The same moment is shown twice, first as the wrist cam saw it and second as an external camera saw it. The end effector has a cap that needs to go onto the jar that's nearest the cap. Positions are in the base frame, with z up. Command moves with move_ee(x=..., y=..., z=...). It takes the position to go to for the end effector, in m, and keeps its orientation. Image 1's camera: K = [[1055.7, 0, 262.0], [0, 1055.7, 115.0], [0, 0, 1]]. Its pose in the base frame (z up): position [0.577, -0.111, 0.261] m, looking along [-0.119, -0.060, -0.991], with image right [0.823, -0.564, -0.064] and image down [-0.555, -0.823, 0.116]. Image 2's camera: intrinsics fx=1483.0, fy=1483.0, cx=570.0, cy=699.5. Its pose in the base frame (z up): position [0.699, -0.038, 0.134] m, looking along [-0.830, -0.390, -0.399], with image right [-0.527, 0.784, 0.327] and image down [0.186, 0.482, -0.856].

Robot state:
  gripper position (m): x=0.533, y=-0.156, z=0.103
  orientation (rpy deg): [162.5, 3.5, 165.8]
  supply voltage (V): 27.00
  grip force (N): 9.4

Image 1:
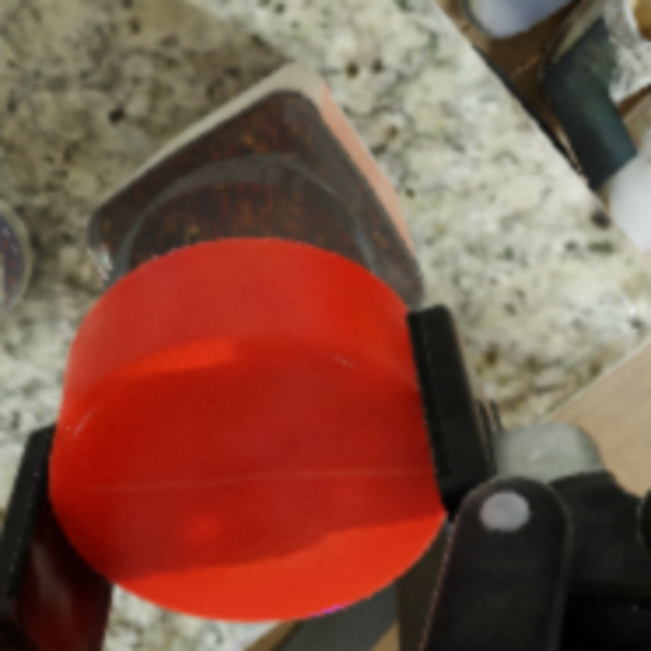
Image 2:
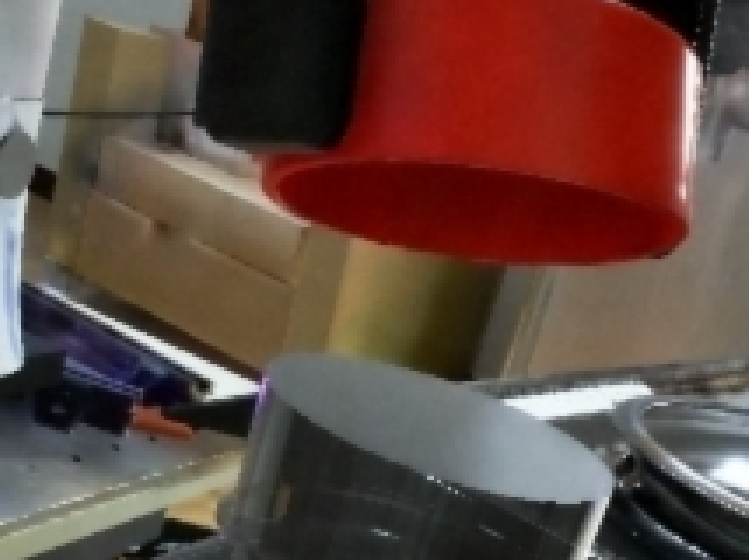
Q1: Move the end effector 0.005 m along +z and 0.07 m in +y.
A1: move_ee(x=0.533, y=-0.086, z=0.108)
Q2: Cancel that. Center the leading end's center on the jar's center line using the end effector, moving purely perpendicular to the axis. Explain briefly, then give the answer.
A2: Now at x=0.533, y=-0.156, z=0.103
Move by x=-0.002, y=0.003, z=0.000
x: 0.533 - 0.002 = 0.531
y: -0.156 + 0.003 = -0.153
z: 0.103 + 0.000 = 0.103
=> move_ee(x=0.531, y=-0.153, z=0.103)
